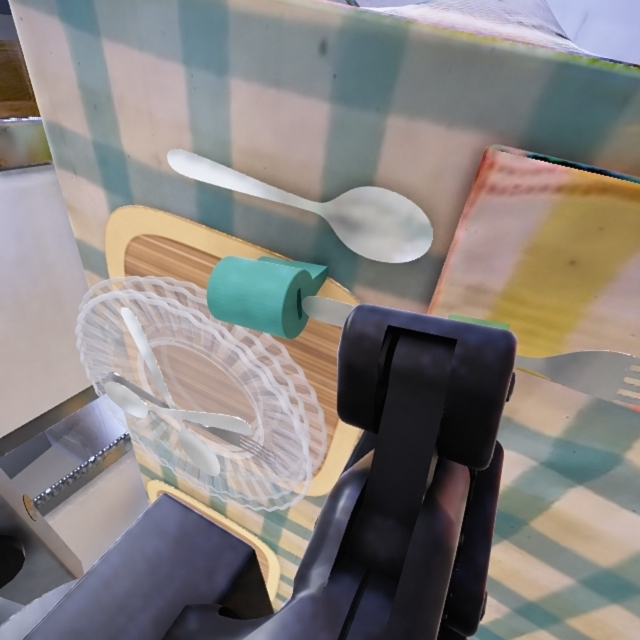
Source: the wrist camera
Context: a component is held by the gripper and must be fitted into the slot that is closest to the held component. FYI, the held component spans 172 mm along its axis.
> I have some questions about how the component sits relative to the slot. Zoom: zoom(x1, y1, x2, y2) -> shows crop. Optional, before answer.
zoom(270, 250, 370, 350)
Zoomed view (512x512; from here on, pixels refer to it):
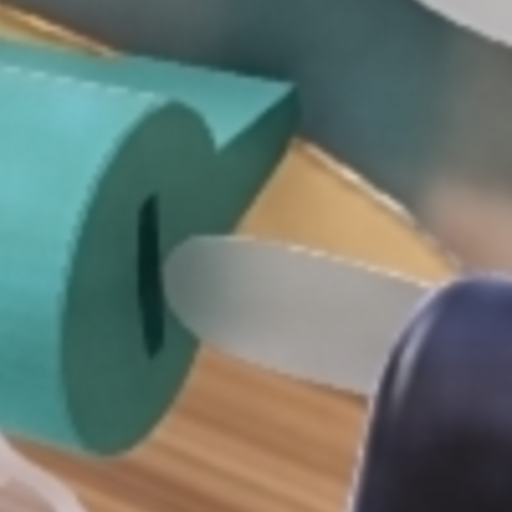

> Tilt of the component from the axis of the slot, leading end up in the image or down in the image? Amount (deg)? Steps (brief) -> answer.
Leading end at (164, 283)
20 mm back along its center line: (336, 322)
If it were straight, that would be at (343, 324)
The difference has a component of 0.1 px up in the image
At about 10.05 px/mm, that's 0.1 / 10.05 = 0.0 mm
Its rear end leans asin(0.0 / 20) = 0° that way
Answer: 0 degrees

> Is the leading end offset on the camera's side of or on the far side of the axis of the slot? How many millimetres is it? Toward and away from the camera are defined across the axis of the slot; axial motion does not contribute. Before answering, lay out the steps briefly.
Leading end at (164, 283), slot at (149, 281)
Gap along the axis ≈ 3.0 mm
Pushed straight in, it lands at (138, 277)
Its miss has a component of 11.5 px towards the camera
Scale that way ≈ 3.89 px/mm
Offset = 11.5 / 3.89 = 3.0 mm
Answer: 3.0 mm to the camera's side

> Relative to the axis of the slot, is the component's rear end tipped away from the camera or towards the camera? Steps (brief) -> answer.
Leading end at (164, 283)
20 mm back along its center line: (336, 322)
If it were straight, that would be at (343, 324)
The difference has a component of 6.6 px towards the camera
At about 3.1 px/mm, that's 6.6 / 3.1 = 2.1 mm
Its rear end leans asin(2.1 / 20) = 6° that way, so its leading end points away from the camera
Answer: towards
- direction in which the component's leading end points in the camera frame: [-0.87, -0.21, 0.44]
